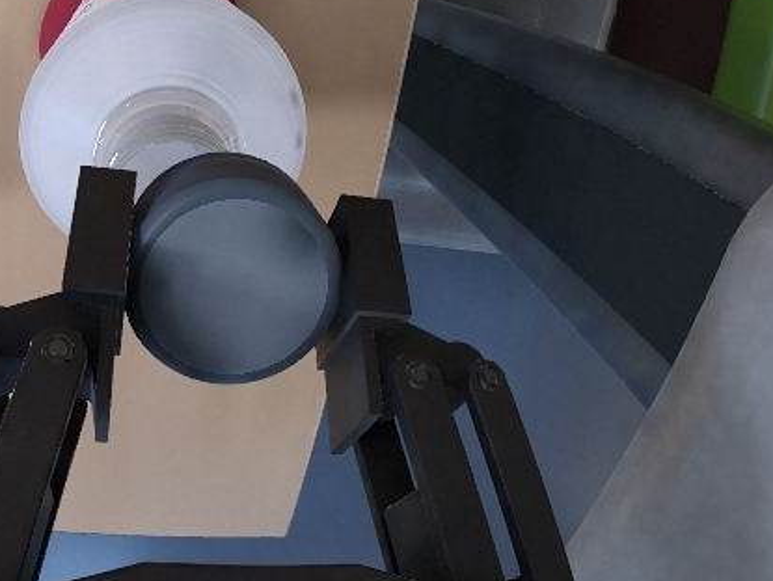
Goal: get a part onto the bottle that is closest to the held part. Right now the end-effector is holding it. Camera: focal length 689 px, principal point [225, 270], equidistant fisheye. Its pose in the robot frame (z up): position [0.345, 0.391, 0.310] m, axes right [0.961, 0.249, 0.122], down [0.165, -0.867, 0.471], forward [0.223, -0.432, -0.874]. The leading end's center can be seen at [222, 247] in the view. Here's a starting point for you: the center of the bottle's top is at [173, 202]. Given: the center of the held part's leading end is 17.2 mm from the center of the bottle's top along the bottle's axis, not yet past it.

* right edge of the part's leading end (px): [317, 228]
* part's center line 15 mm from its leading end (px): [232, 283]
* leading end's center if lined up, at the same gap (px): [179, 245]
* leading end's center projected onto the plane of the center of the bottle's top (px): [211, 205]
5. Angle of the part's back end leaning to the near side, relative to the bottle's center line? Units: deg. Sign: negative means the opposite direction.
7
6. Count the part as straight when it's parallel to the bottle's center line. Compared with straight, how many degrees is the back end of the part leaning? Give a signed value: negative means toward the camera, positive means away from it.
-7°
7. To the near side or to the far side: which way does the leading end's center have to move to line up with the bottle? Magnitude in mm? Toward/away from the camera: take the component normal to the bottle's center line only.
near side, 2.0 mm
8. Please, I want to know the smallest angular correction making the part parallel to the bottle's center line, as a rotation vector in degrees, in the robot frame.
[7, 3, 0]
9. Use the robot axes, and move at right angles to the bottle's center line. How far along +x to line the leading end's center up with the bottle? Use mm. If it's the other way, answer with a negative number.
-6.6
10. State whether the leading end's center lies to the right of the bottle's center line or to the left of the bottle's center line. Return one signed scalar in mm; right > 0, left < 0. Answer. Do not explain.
6.4
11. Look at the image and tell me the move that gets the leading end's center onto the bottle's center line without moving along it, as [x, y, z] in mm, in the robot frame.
[-6.6, -0.8, 0.0]
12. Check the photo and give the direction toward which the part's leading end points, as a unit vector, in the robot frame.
[0.05, -0.12, -0.99]
